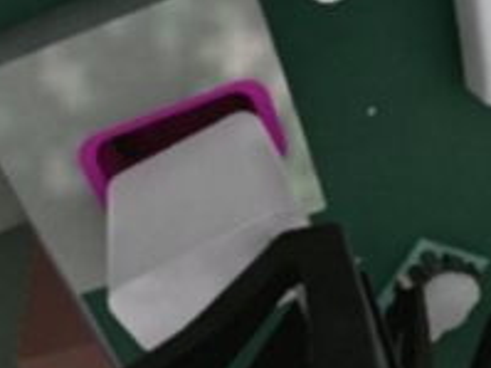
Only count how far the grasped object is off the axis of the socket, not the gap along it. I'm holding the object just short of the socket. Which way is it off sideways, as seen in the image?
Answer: Right.
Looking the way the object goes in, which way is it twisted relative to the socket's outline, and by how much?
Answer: Counterclockwise, 8°
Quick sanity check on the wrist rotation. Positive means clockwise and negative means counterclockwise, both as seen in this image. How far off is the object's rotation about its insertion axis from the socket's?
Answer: -8°
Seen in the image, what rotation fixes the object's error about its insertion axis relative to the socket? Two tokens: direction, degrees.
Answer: clockwise 8
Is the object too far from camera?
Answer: Yes
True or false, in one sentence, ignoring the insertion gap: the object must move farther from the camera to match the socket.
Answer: False, it must not move farther from the camera.
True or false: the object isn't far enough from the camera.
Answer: False
